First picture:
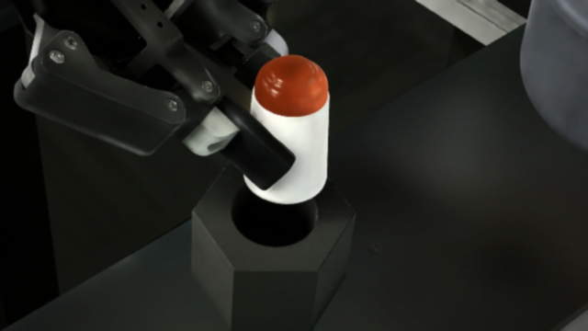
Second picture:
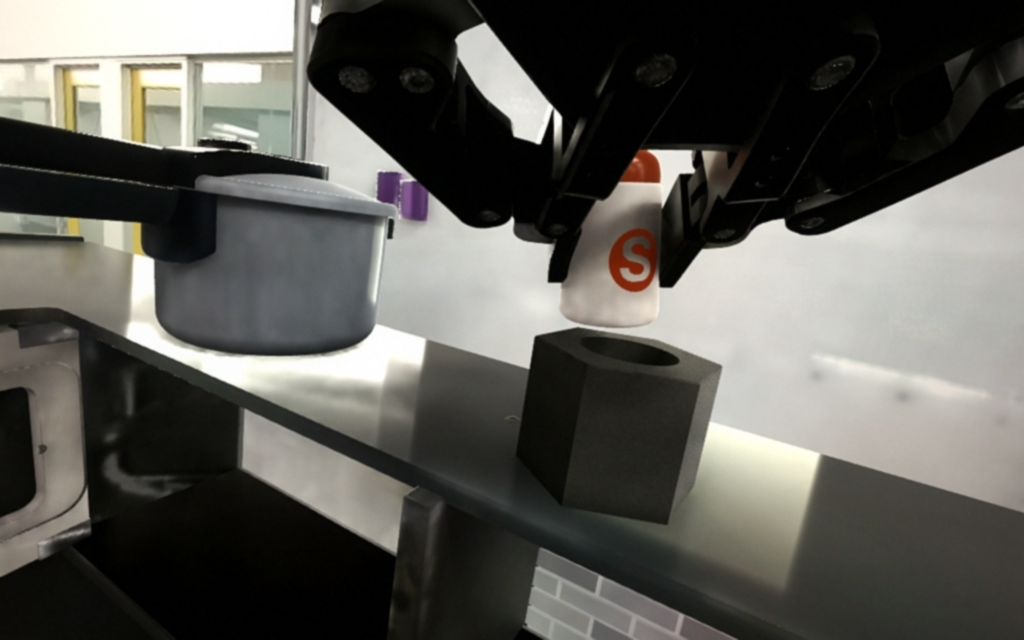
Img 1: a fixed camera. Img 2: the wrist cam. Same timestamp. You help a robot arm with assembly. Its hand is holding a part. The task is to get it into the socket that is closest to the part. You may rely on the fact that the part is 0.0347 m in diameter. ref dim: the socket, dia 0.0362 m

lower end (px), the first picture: [284, 178]
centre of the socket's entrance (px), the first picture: [274, 211]
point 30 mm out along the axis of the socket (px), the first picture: [278, 166]
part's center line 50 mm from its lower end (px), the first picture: [291, 85]
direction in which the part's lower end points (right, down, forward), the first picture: [-0.06, 0.73, 0.68]
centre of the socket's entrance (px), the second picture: [628, 350]
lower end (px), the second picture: [607, 317]
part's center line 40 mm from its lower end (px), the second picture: [614, 202]
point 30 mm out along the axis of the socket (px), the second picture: [644, 268]
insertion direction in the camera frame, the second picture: [-0.15, 0.97, 0.19]
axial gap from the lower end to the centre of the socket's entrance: 10.7 mm
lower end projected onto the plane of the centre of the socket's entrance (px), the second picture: [601, 346]
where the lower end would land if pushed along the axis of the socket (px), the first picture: [283, 194]

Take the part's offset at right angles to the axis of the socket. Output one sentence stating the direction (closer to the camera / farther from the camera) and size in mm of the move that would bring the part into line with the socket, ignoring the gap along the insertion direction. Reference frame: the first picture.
Move it 9.3 mm closer to the camera.

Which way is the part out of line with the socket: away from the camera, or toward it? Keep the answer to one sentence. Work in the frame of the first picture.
It is out of line away from the camera.

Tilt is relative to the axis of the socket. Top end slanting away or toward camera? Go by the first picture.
away

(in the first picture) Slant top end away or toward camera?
toward

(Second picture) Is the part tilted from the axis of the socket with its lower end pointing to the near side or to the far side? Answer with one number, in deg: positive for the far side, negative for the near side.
5.3

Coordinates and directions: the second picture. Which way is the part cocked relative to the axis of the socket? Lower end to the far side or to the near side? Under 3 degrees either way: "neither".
far side
